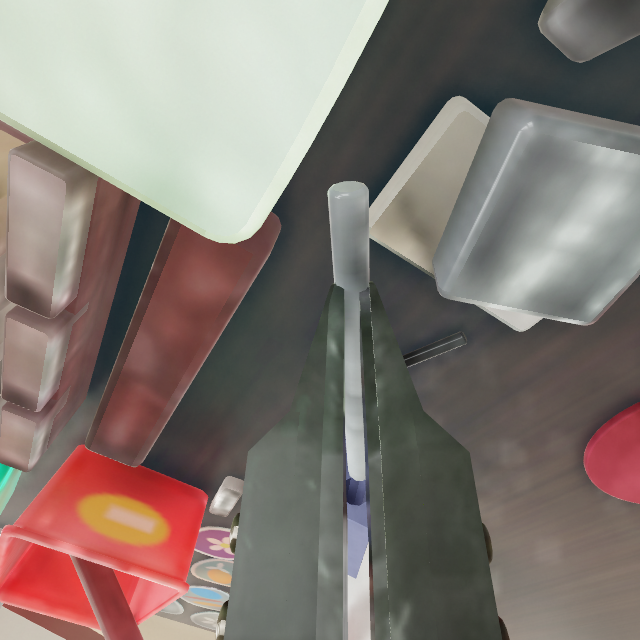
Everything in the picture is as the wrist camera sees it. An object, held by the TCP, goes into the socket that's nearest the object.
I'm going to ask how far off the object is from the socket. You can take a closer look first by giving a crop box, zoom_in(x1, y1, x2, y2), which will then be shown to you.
zoom_in(270, 410, 410, 550)
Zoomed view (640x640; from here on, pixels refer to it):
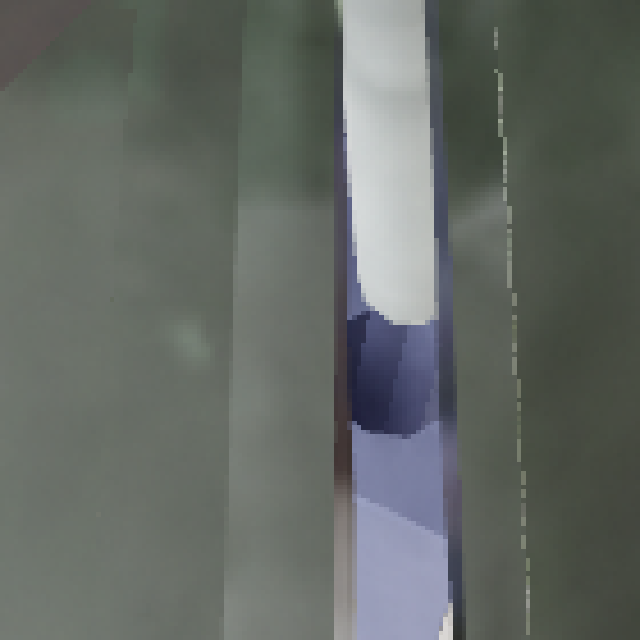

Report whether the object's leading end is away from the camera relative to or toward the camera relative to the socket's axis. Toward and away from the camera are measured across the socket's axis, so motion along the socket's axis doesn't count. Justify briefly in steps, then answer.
Leading end at [409, 282], socket at [388, 371]
Gap along the axis ≈ 14.3 mm
Pushed straight in, it lands at [384, 393]
Its miss has a component of 22.7 px toward the camera
Scale that way ≈ 13.67 px/mm
Offset = 22.7 / 13.67 = 1.7 mm
So: Toward

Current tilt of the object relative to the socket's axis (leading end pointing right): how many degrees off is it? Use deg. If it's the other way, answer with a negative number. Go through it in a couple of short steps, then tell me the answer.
Leading end at [409, 282]
20 mm back along its center line: [401, 94]
If it were straight, that would be at [451, 94]
The difference has a component of 49.1 px left
At about 17.78 px/mm, that's 49.1 / 17.78 = 2.8 mm
Its back end leans asin(2.8 / 20) = 8° that way, so its leading end points right
So: 8

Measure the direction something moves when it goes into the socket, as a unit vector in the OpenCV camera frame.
[-0.06, 0.78, 0.62]

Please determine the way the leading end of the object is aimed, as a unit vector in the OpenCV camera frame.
[0.09, 0.78, 0.62]

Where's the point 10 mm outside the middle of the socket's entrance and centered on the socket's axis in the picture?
[405, 295]

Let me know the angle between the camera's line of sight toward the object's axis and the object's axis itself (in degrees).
30 degrees
